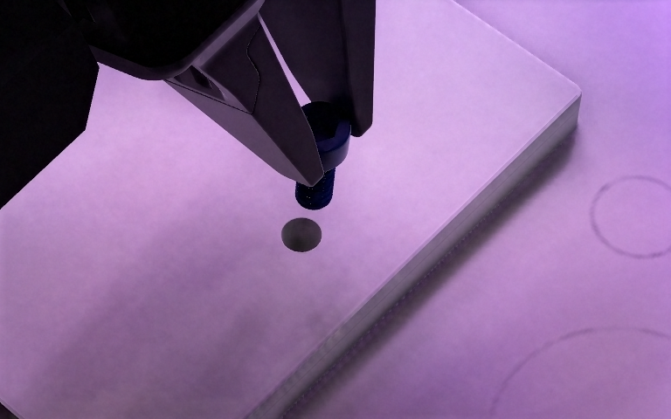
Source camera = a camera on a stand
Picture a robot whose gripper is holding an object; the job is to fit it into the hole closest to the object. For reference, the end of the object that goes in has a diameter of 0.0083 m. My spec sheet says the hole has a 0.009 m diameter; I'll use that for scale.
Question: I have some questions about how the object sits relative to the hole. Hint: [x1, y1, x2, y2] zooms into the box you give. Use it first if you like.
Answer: [200, 70, 410, 280]
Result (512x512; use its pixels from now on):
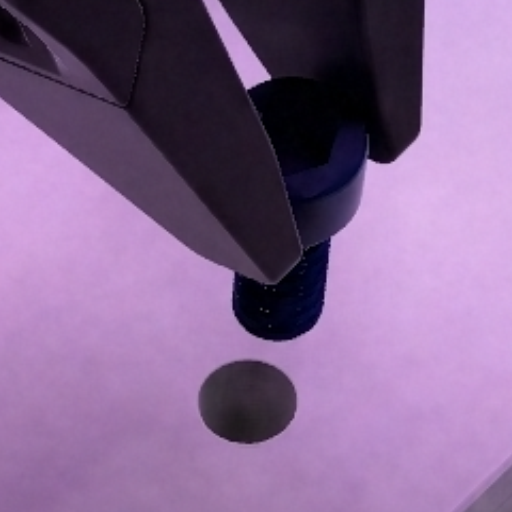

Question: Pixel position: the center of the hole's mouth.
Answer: (247, 401)

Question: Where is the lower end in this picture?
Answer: (277, 304)

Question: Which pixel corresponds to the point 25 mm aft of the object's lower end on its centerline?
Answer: (296, 158)

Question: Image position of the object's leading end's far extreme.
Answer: (276, 264)

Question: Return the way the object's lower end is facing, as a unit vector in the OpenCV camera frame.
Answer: [-0.08, 0.49, 0.87]

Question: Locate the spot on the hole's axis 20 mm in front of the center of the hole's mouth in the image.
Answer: (244, 280)

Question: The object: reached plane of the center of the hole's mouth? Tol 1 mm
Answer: no

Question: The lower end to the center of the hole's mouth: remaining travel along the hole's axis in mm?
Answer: 18 mm

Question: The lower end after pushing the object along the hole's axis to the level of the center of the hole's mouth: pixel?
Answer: (279, 414)

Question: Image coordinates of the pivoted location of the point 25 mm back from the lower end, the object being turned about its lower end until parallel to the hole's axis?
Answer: (274, 142)

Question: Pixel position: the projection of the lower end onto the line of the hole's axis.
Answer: (244, 291)

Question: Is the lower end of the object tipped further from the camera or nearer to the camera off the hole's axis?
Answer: further

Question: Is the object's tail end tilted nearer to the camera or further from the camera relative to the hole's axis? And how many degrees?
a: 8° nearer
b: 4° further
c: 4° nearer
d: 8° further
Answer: c

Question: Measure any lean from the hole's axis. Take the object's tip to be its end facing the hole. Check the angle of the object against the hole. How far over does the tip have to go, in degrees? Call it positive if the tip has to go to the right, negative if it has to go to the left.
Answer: +4°

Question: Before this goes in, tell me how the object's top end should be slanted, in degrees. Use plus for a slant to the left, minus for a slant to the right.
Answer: +4°

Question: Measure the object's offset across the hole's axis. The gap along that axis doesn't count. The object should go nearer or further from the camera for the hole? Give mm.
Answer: Further, 1 mm.

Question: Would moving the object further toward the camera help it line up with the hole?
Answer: No
